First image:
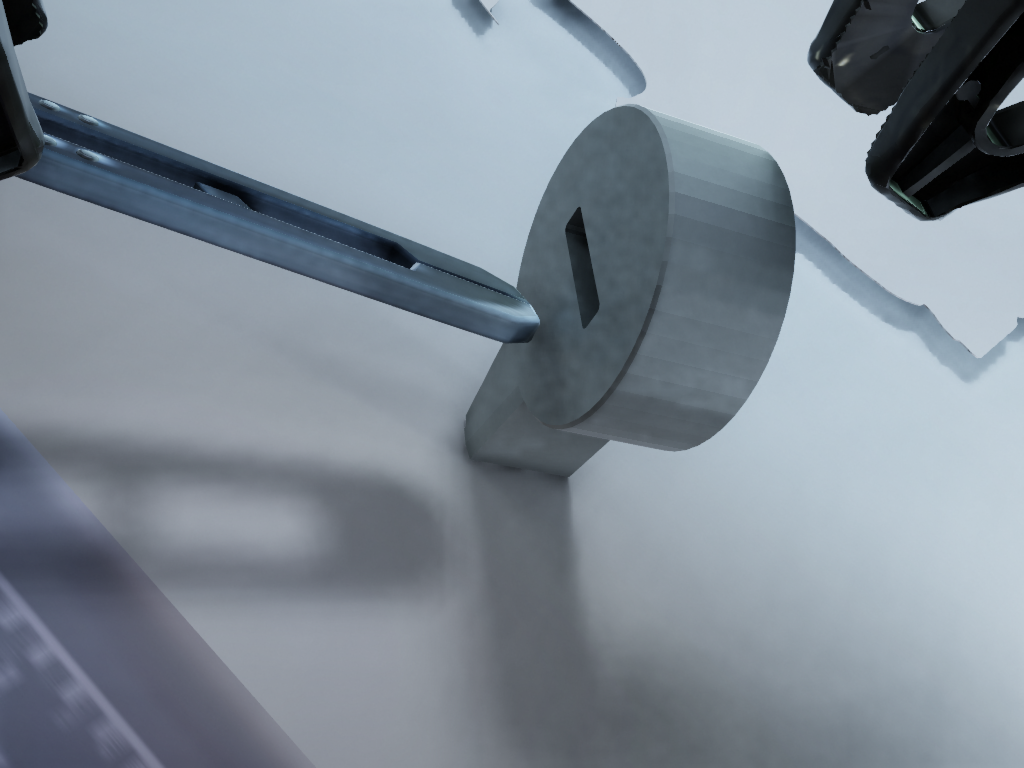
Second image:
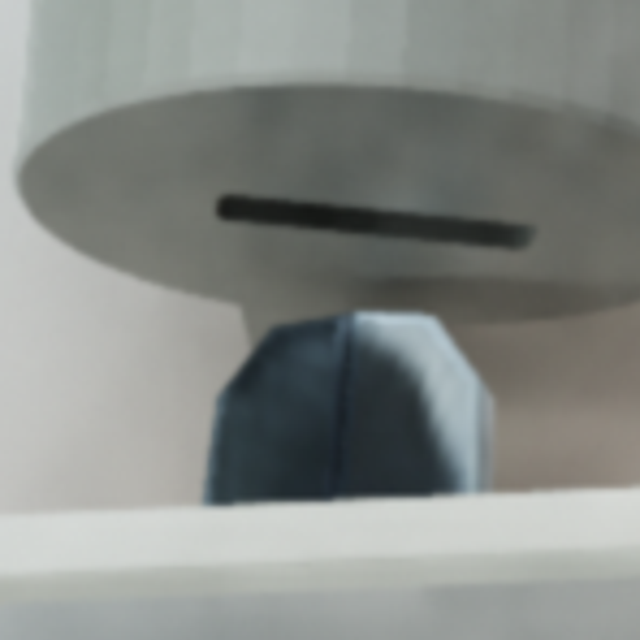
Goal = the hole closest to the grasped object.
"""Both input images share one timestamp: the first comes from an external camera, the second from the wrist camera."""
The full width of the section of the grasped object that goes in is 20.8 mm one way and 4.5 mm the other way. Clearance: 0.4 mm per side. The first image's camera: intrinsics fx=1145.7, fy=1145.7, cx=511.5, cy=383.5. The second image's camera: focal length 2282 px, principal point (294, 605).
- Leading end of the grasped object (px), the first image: (526, 316)
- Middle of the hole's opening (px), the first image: (581, 265)
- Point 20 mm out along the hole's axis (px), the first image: (458, 233)
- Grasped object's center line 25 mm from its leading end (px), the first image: (383, 264)
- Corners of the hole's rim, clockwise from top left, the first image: (579, 203), (600, 308), (583, 331), (564, 227)
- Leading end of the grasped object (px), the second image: (358, 321)
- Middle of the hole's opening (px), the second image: (376, 222)
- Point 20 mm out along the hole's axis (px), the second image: (355, 511)
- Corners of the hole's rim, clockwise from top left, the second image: (219, 193), (541, 226), (525, 250), (214, 219)
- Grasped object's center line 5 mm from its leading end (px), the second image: (354, 384)
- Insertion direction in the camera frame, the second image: [0.07, -0.98, 0.16]
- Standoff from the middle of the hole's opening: 3.4 mm
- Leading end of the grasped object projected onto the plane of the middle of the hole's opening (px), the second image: (361, 276)
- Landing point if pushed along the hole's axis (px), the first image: (545, 321)
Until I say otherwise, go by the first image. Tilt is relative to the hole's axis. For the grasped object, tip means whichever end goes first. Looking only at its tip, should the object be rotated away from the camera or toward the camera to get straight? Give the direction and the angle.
Toward the camera, 4.9°
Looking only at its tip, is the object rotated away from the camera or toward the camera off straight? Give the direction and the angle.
Away from the camera, 4.9°
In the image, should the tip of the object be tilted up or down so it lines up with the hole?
up
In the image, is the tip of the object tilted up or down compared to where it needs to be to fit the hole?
down
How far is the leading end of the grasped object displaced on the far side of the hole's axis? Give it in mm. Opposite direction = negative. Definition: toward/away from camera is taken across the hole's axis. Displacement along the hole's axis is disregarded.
8.0
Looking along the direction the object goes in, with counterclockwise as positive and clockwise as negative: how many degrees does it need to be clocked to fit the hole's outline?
-24.8°
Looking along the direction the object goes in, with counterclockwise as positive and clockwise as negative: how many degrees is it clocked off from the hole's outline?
24.8°
